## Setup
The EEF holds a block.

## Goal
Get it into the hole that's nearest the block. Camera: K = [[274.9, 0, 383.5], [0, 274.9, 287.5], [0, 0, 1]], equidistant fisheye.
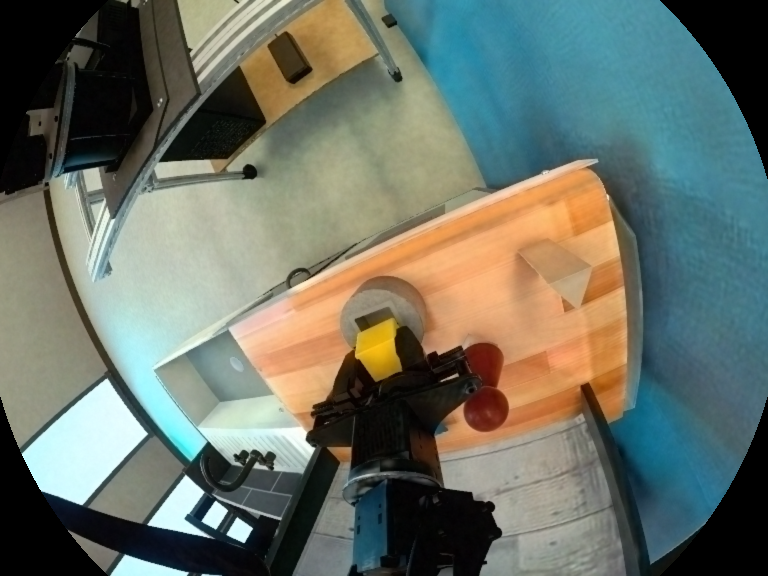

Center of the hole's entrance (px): (380, 329)
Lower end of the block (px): (384, 340)
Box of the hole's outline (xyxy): [353, 306, 407, 350]
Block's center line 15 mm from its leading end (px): (384, 351)
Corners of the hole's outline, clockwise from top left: (353, 319), (388, 306), (407, 340), (372, 350)
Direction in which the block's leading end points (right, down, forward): [-0.01, -0.36, 0.93]
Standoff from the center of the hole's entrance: 5.0 mm
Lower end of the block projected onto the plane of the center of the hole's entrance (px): (385, 336)

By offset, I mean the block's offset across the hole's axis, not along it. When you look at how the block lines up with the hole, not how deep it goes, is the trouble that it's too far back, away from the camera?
Yes

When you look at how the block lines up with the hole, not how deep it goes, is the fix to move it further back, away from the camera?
No

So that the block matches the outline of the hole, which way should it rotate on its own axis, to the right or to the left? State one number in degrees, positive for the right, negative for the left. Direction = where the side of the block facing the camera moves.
0

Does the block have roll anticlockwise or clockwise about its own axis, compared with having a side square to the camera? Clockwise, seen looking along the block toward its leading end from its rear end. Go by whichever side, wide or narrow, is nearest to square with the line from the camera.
Anticlockwise

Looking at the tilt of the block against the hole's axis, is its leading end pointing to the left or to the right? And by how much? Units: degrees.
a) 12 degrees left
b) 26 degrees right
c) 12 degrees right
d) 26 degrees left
a

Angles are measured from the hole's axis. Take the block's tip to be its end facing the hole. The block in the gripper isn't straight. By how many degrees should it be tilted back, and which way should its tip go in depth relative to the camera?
6°, tip toward the camera

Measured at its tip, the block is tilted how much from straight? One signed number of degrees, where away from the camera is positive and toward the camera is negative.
+6°
